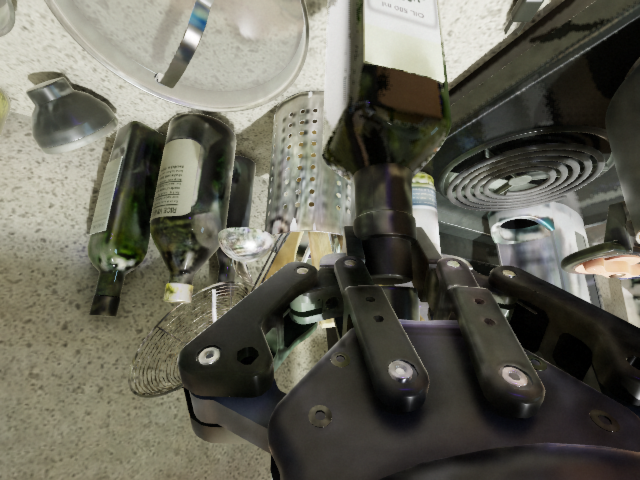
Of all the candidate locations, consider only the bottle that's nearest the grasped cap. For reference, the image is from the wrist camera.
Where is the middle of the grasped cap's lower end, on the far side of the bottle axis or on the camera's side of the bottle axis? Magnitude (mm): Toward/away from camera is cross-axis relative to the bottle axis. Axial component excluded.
Hard to tell from this view: somewhere between 1.0 mm to the far side and 12.0 mm to the far side. A closer look or another angle would help.
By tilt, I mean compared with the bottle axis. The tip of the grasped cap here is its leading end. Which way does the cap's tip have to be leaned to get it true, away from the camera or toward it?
Away
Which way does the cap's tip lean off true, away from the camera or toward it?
Toward
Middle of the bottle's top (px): [385, 280]
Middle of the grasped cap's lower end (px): [385, 288]
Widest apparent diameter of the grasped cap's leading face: 64 px
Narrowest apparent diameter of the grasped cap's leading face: 5 px
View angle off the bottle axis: 79°
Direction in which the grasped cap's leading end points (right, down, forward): [0.02, -0.97, 0.23]
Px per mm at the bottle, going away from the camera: 0.4
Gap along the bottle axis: 3.0 mm
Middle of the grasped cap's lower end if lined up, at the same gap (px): [386, 287]
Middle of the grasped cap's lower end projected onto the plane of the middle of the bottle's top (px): [385, 282]
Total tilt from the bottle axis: 4°
